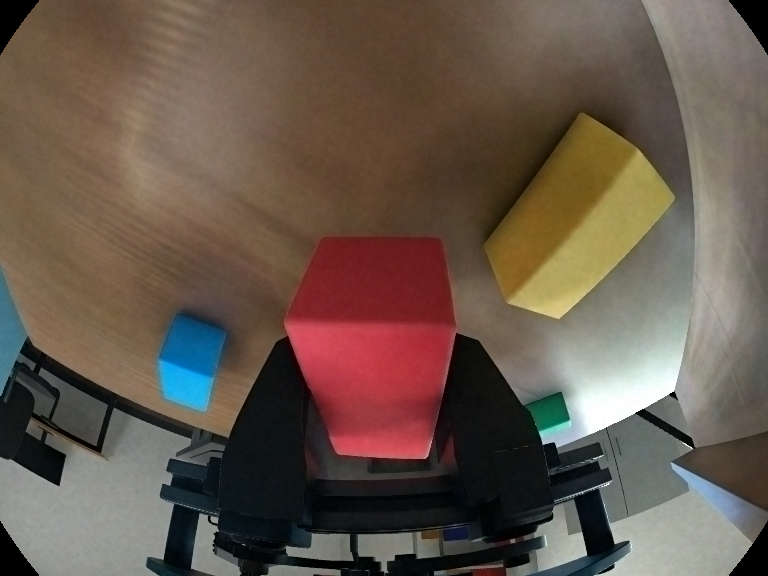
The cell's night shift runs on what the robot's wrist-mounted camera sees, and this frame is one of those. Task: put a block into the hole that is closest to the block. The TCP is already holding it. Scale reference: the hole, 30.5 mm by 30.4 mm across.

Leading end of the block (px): (384, 419)
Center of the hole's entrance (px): (403, 437)
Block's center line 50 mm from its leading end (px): (377, 313)
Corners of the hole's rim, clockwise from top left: (366, 406), (434, 402), (442, 469), (367, 473)
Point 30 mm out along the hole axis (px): (406, 415)
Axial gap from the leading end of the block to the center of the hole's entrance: 28.0 mm
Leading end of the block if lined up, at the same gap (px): (405, 416)
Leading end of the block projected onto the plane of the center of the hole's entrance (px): (385, 439)
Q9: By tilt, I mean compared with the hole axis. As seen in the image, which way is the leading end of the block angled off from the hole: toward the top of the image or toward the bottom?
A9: bottom
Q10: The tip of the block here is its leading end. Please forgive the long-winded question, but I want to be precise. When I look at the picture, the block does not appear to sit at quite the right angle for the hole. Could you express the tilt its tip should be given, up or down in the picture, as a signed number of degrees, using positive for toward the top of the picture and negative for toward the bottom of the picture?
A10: +8°
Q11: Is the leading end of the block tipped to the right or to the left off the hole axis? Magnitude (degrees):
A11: Right, 1°
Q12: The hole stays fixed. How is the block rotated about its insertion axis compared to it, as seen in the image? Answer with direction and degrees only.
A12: clockwise 6 degrees
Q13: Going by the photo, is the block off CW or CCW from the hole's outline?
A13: It's off 6° CW.
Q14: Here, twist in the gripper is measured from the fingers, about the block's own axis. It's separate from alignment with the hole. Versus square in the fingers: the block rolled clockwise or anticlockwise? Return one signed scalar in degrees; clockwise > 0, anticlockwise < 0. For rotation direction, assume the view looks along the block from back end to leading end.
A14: 6
